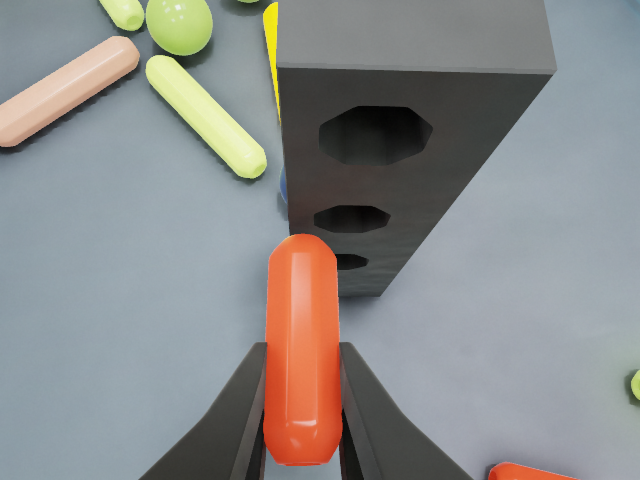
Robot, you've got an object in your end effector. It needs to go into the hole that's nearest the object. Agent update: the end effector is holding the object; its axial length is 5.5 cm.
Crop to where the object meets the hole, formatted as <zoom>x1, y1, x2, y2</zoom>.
<zoom>110, 80, 470, 440</zoom>
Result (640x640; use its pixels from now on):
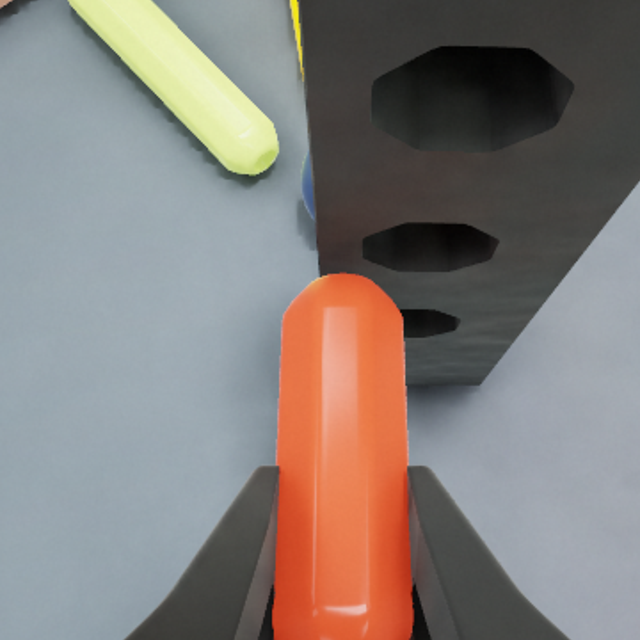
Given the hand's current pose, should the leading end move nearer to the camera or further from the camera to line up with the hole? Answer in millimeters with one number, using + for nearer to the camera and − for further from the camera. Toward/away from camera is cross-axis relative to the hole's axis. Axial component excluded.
0
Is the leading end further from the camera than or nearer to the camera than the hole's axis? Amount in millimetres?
0 mm
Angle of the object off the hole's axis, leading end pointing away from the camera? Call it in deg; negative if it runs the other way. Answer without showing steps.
+11
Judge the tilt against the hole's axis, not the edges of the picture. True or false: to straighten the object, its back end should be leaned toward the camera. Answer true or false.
false
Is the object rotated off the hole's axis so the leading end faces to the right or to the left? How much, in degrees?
1° left
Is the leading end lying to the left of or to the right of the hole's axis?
left
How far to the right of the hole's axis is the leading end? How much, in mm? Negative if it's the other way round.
-13
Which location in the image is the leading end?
(342, 290)
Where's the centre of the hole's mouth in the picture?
(428, 249)
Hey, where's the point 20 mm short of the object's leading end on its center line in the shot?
(342, 412)
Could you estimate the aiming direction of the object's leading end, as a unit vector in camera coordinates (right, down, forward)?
[-0.02, -0.87, 0.50]
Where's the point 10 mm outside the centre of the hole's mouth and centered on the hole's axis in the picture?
(430, 310)
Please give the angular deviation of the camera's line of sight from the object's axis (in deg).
61
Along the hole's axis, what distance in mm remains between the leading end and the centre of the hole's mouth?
7 mm
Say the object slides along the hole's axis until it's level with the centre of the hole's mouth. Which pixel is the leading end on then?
(343, 249)
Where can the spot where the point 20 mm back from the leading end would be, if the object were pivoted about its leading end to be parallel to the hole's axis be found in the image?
(340, 420)
